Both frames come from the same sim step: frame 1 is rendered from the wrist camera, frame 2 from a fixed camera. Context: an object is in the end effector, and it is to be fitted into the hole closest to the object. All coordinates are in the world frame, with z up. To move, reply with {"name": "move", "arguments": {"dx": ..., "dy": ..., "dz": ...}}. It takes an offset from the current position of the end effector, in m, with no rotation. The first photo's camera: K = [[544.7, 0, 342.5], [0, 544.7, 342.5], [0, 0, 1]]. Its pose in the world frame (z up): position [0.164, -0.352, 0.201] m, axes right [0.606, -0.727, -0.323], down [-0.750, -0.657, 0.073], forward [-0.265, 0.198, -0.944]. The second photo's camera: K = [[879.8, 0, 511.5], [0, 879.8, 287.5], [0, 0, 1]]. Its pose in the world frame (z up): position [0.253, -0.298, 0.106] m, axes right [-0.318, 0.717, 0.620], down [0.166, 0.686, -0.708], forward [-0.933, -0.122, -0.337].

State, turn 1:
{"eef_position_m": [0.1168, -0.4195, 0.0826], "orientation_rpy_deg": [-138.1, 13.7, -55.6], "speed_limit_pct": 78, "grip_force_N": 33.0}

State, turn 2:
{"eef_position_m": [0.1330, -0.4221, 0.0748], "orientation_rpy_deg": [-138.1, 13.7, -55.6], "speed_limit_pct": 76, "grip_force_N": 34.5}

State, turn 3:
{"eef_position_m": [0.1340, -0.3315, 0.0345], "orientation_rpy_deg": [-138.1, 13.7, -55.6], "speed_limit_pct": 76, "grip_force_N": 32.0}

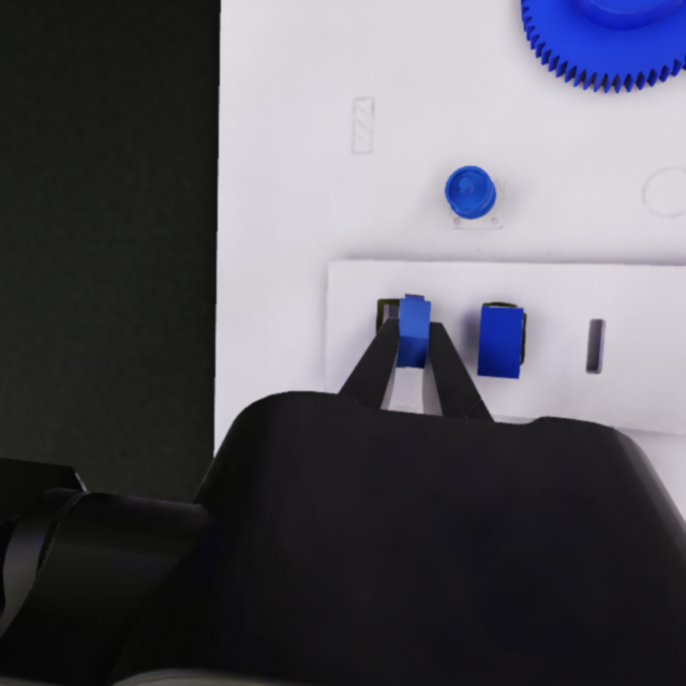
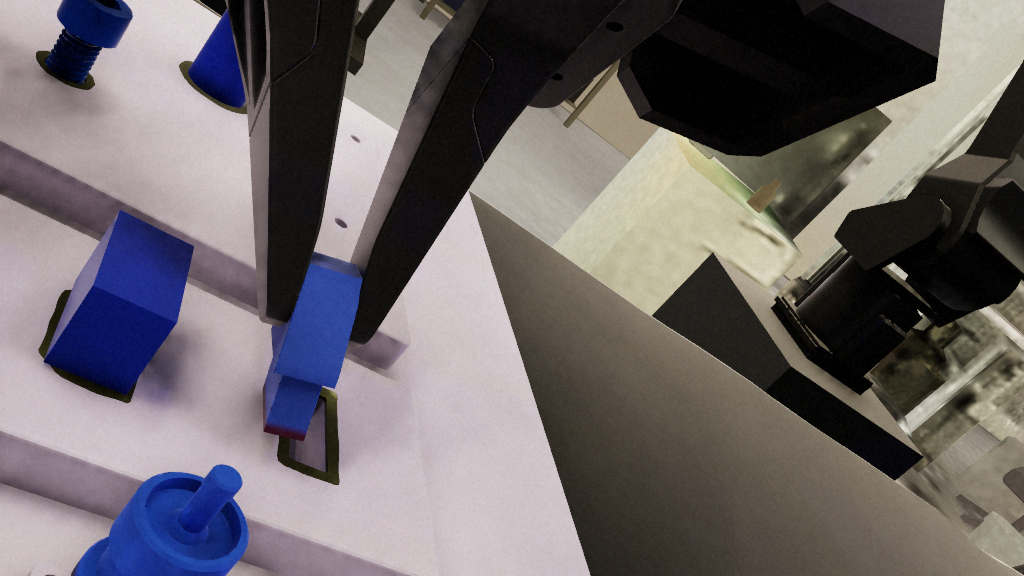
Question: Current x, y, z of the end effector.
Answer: [0.1340, -0.3315, 0.0345]
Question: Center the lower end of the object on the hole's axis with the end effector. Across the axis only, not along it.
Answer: {"name": "move", "arguments": {"dx": -0.0084, "dy": 0.0029, "dz": 0.0000}}
